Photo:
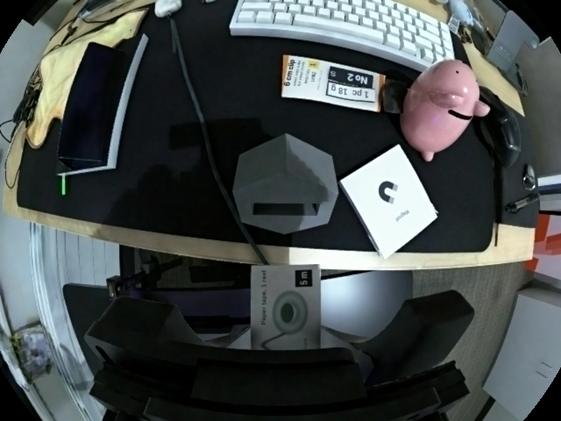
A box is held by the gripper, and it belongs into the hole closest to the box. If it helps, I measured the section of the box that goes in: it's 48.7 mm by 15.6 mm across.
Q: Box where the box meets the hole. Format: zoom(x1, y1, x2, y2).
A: zoom(180, 140, 400, 360)
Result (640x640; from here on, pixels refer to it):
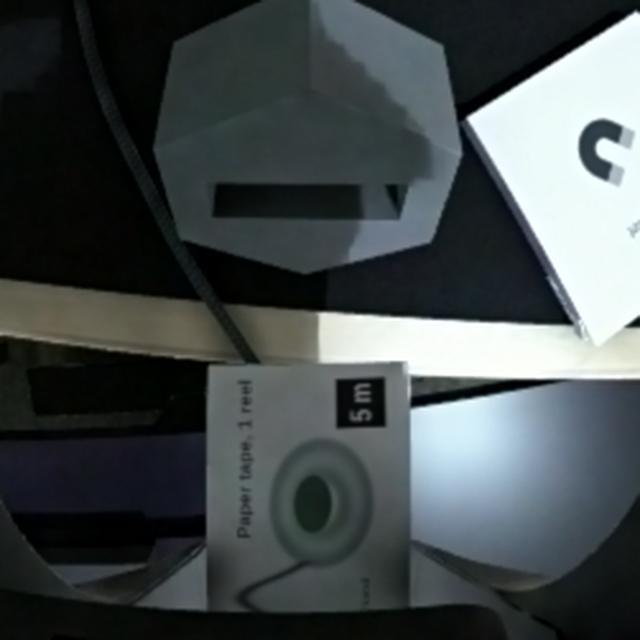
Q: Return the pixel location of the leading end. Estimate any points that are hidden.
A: [308, 365]
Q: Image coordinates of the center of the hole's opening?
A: [306, 201]
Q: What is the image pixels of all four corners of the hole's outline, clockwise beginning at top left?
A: [205, 182], [409, 184], [400, 220], [212, 217]
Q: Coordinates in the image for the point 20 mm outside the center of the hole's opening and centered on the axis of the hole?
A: [306, 273]
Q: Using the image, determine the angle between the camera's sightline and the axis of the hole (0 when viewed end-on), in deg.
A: 57 degrees
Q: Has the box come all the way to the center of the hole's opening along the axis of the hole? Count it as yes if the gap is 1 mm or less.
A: No
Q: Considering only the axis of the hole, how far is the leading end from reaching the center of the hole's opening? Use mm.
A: 37 mm
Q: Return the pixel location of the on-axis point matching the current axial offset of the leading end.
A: [306, 339]
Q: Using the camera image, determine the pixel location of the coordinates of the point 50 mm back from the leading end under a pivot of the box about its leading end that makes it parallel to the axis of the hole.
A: [306, 567]
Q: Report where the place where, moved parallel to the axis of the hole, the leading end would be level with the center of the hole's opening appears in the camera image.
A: [308, 239]
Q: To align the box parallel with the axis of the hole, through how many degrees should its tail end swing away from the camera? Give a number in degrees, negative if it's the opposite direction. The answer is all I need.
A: -13
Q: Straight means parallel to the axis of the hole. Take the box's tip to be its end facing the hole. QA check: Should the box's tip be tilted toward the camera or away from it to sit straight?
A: The tip should be tilted 13° away from the camera.
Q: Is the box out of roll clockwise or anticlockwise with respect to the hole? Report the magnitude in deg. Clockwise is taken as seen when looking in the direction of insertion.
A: Anticlockwise, 2 degrees
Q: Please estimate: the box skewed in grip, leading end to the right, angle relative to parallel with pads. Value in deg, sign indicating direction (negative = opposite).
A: 0
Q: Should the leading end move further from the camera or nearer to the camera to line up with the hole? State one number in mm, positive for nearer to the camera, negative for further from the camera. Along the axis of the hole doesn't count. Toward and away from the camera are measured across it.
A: 19
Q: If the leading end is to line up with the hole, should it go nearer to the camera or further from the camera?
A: Nearer
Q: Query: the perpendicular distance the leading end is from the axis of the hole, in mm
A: 19 mm
